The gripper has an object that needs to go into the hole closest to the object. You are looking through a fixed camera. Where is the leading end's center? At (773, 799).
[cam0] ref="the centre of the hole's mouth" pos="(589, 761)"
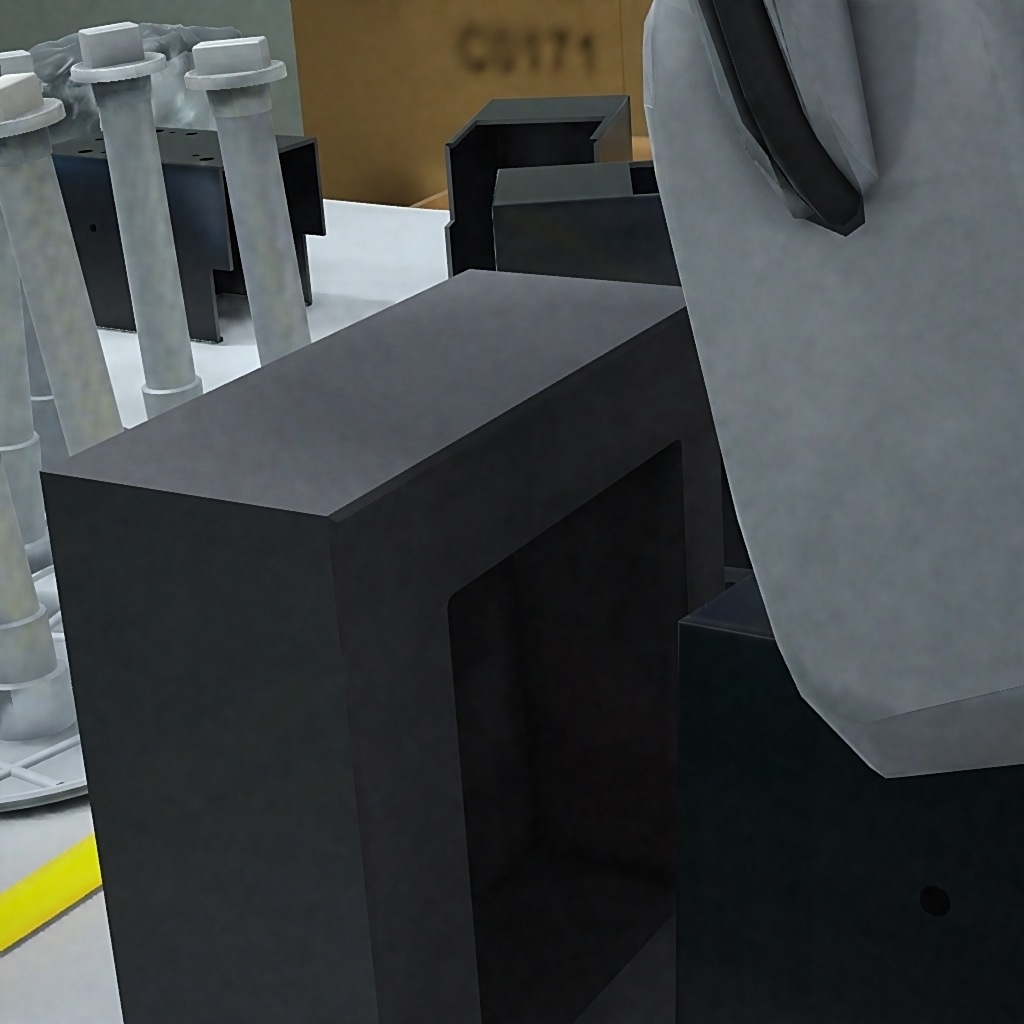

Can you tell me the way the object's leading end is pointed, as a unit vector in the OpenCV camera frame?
[-0.86, -0.14, 0.50]
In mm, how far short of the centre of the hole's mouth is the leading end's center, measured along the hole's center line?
26.4 mm
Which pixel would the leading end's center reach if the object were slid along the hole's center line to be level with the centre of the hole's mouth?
(608, 764)
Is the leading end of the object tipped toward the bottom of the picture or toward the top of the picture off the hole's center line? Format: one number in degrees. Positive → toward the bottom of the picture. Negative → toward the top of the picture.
-1
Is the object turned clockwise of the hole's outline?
Yes.
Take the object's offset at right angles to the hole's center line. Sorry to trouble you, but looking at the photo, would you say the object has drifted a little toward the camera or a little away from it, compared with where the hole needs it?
away
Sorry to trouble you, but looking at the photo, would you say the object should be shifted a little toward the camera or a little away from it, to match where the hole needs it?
toward
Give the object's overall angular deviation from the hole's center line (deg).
1
